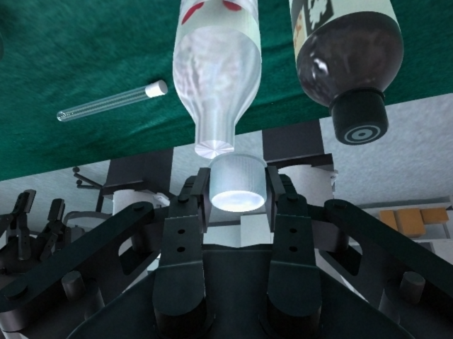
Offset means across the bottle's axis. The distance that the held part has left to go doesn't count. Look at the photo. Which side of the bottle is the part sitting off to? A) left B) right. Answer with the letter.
B

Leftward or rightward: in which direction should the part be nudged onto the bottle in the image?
Leftward

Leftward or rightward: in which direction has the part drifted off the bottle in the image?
Rightward

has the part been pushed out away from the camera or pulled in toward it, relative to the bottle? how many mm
pulled in toward the camera, 11.7 mm

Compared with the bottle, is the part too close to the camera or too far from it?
Too close

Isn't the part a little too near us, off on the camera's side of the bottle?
Yes

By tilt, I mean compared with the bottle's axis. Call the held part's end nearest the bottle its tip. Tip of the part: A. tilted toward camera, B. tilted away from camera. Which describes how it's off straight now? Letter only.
B

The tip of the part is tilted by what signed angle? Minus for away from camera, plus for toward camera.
-7°

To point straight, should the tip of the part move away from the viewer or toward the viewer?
toward
